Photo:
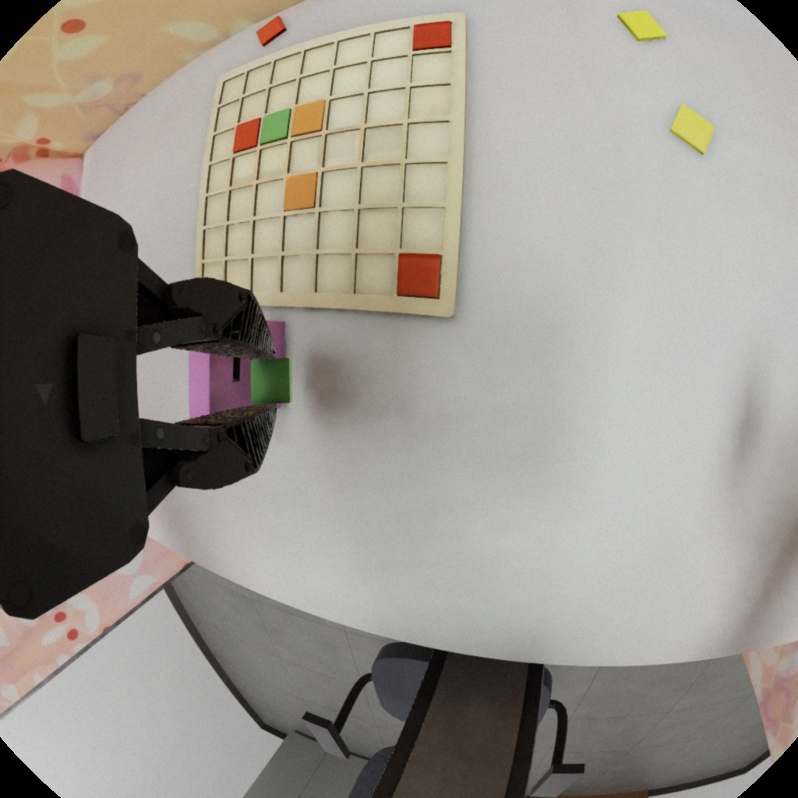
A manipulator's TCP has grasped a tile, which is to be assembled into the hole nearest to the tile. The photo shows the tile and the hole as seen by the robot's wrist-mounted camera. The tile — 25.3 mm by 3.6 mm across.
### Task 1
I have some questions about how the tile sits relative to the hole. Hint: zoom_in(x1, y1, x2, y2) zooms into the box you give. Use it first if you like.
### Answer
zoom_in(200, 290, 340, 430)
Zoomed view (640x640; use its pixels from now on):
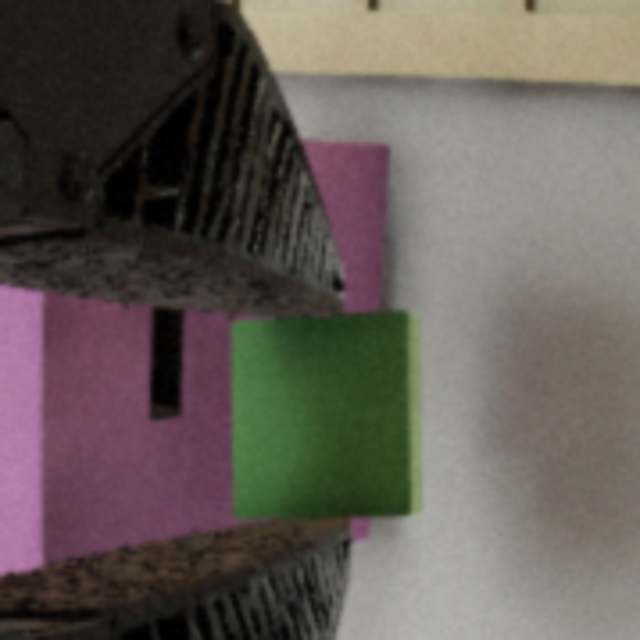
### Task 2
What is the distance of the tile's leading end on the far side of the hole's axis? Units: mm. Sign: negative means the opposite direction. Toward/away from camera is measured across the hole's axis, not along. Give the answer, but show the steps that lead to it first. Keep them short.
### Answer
Leading end at [239, 420], hole at [168, 309]
Gap along the axis ≈ 17.3 mm
Pushed straight in, it lands at [145, 403]
Its miss has a component of 8.2 px nearer to the camera
Scale that way ≈ 5.01 px/mm
Offset = 8.2 / 5.01 = 1.6 mm
Final answer: -1.6
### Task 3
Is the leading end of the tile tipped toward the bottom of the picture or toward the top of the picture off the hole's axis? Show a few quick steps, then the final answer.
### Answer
Leading end at [239, 420]
20 mm back along its center line: [376, 414]
If it were straight, that would be at [359, 441]
The difference has a component of 28.0 px toward the top of the picture
At about 8.12 px/mm, that's 28.0 / 8.12 = 3.4 mm
Its rear end leans asin(3.4 / 20) = 10° that way, so its leading end points toward the bottom of the picture
Final answer: Down
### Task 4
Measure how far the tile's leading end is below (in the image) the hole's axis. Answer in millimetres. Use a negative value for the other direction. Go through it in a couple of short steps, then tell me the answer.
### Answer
Leading end at [239, 420], hole at [168, 309]
Gap along the axis ≈ 17.3 mm
Pushed straight in, it lands at [145, 403]
Its miss has a component of 96.3 px toward the bottom of the picture
Scale that way ≈ 7.44 px/mm
Offset = 96.3 / 7.44 = 12.9 mm
Final answer: 12.9
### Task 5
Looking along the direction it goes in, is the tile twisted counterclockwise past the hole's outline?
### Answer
No.
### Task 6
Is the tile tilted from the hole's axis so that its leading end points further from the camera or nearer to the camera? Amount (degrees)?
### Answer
11° nearer
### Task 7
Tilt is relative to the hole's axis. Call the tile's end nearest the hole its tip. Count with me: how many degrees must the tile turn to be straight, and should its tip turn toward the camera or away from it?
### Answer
11 degrees, away from the camera.
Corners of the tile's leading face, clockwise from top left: [231, 320], [245, 322], [247, 518], [234, 519]
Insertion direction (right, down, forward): [-0.94, -0.15, 0.30]
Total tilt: 14°
